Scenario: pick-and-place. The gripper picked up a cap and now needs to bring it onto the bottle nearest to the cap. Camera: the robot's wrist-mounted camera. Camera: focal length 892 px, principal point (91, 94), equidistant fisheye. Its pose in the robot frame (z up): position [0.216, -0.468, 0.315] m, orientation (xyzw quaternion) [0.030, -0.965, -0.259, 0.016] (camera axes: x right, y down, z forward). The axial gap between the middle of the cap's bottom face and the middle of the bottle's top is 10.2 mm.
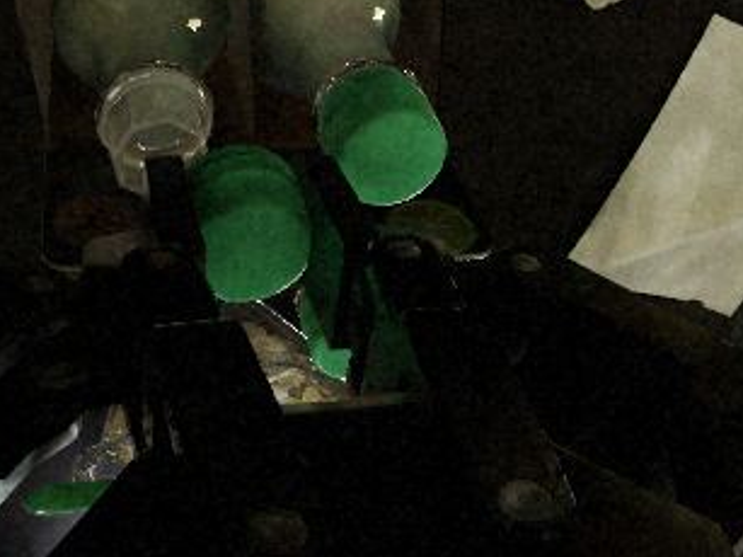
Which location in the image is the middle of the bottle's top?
(160, 159)
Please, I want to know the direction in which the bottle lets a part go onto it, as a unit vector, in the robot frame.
[0.00, 0.00, -1.00]
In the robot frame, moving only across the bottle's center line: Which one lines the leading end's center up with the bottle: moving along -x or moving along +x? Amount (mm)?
+x, 14.2 mm
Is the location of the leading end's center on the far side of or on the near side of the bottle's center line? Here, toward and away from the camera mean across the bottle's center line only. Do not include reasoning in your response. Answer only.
Far side
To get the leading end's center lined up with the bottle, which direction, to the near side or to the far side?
Near side
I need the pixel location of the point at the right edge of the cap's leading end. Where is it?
(296, 183)
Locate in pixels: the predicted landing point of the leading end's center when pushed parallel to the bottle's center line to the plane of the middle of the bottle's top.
(227, 167)
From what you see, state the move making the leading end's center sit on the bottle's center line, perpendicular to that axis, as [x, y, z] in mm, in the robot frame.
[14.2, -1.2, 0.0]
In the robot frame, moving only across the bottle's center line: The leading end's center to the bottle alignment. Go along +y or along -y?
-y
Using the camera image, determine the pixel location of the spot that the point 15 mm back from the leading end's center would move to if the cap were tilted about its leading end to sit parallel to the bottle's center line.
(246, 244)
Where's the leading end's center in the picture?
(234, 196)
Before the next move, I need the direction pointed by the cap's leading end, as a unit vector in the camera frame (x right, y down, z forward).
[-0.02, -0.50, 0.87]
